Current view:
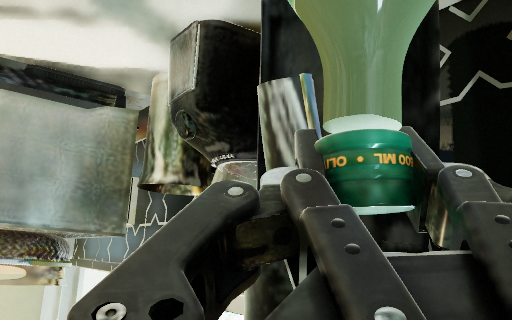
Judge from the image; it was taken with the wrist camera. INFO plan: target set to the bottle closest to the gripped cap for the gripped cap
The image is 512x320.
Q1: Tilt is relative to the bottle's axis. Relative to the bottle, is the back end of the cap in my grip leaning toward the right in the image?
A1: Yes
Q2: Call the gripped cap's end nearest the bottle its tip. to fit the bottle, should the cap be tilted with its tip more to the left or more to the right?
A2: right
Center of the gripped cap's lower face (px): (361, 140)
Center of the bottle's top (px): (361, 127)
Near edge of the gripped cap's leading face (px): (361, 128)
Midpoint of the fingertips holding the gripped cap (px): (350, 152)
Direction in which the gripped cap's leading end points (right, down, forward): [-0.02, -0.98, 0.20]
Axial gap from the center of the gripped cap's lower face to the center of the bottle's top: 4 mm
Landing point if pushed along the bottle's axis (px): (361, 127)
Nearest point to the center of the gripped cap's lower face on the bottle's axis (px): (361, 140)
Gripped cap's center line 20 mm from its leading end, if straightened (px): (360, 201)
